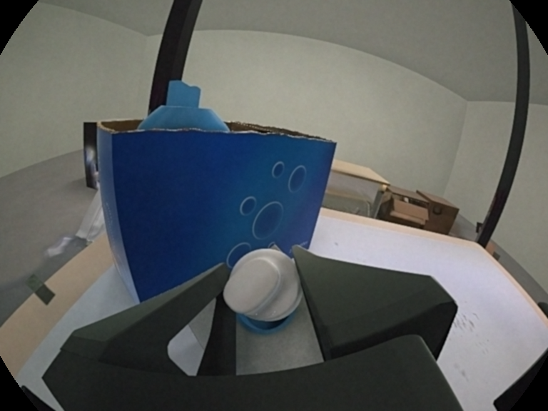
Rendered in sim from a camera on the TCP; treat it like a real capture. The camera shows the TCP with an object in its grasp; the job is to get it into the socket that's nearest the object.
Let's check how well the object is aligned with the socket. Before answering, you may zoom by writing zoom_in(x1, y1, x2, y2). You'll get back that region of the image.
zoom_in(190, 210, 350, 370)
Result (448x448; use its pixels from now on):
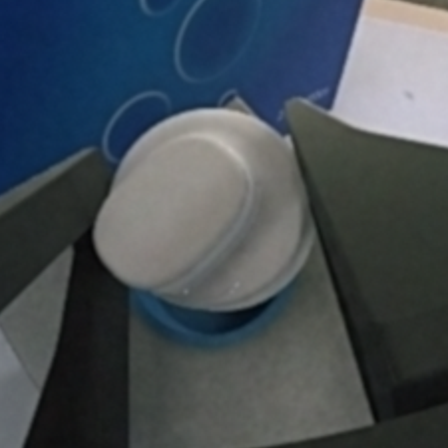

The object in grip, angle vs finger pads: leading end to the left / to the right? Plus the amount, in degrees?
0°

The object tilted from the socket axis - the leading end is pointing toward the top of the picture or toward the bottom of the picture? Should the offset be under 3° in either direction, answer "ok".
ok

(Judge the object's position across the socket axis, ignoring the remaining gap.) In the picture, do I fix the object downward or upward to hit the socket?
Fix it downward in the picture.

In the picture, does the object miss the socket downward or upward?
It misses upward in the picture.
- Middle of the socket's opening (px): (205, 256)
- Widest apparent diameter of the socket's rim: 159 px
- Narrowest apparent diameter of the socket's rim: 154 px
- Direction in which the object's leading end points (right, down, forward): [0.19, 0.52, 0.83]
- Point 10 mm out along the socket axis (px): (194, 249)
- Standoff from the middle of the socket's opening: 24.8 mm
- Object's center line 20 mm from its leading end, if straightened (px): (193, 192)
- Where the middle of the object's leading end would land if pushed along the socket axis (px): (246, 240)
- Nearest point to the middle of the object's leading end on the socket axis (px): (173, 237)
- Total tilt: 2°
